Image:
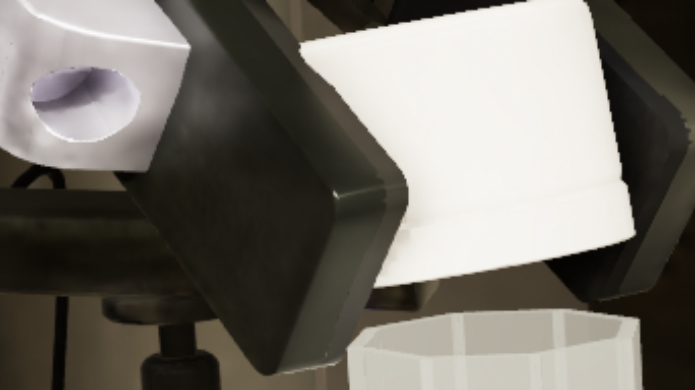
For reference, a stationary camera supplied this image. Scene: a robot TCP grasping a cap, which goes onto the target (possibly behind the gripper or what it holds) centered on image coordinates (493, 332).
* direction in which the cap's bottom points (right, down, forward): [0.17, 0.98, 0.04]
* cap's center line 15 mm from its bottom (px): (428, 99)
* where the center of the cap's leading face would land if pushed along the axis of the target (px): (460, 330)
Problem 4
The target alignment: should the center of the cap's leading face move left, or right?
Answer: right
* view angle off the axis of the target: 80°
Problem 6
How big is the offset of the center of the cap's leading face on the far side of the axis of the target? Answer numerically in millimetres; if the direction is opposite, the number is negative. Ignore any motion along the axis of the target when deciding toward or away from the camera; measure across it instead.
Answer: 2
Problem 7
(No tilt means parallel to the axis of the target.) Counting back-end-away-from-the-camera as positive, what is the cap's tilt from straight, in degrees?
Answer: 6 degrees
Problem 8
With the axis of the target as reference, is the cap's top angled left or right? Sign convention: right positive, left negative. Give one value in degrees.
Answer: -7
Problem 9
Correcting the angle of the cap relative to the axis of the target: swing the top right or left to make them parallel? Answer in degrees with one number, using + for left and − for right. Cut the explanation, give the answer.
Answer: -7
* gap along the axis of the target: 6 mm
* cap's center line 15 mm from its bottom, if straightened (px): (448, 97)
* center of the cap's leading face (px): (457, 267)
